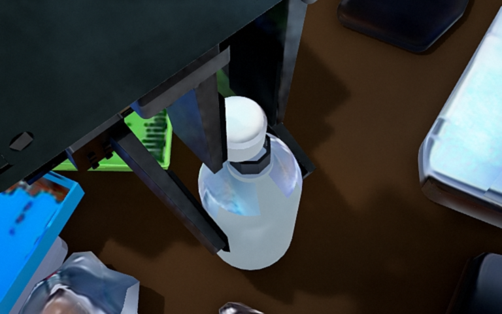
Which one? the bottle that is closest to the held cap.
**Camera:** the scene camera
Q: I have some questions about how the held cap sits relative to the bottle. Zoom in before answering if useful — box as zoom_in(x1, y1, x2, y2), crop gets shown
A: zoom_in(190, 90, 300, 200)
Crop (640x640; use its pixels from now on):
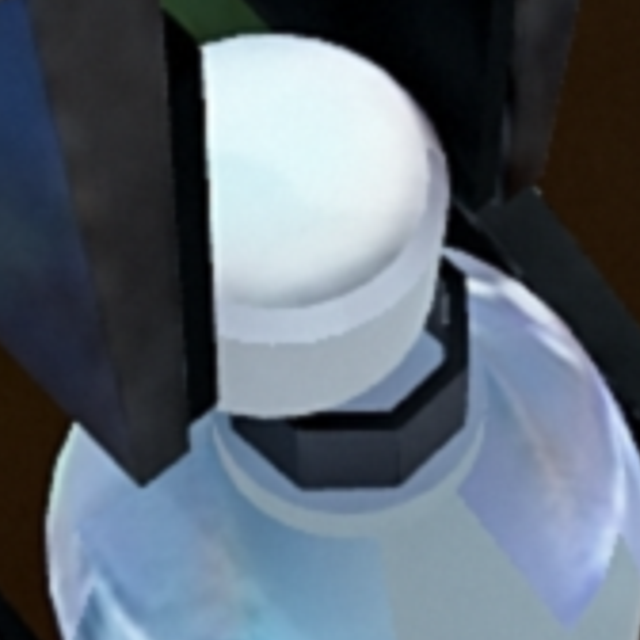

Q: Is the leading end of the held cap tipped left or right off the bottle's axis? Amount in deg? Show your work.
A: Leading end at [268, 264]
10 mm back along its center line: [273, 193]
If it were straight, that would be at [265, 189]
The difference has a component of 8.1 px right
At about 15.95 px/mm, that's 8.1 / 15.95 = 0.5 mm
Its back end leans asin(0.5 / 10) = 3° that way, so its leading end points left
Answer: Left, 3 degrees

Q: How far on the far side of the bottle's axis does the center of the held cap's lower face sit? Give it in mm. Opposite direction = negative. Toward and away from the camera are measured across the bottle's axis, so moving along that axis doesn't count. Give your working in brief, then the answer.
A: Leading end at [268, 264], bottle at [347, 321]
Gap along the axis ≈ 2.6 mm
Pushed straight on, it lands at [269, 283]
Its miss has a component of 39.8 px away from the camera
Scale that way ≈ 13.42 px/mm
Offset = 39.8 / 13.42 = 3.0 mm
Answer: 3.0

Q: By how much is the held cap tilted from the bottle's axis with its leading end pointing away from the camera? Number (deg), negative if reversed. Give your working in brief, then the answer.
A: If it were straight, the held cap would be seen about 28° from end-on
It's seen about 27° from end-on
Its back end leans 28 - 27 = 1° toward the camera, so its leading end points away from the camera
Answer: 1
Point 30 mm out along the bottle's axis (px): [348, 82]
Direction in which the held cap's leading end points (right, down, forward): [-0.05, 0.41, 0.91]
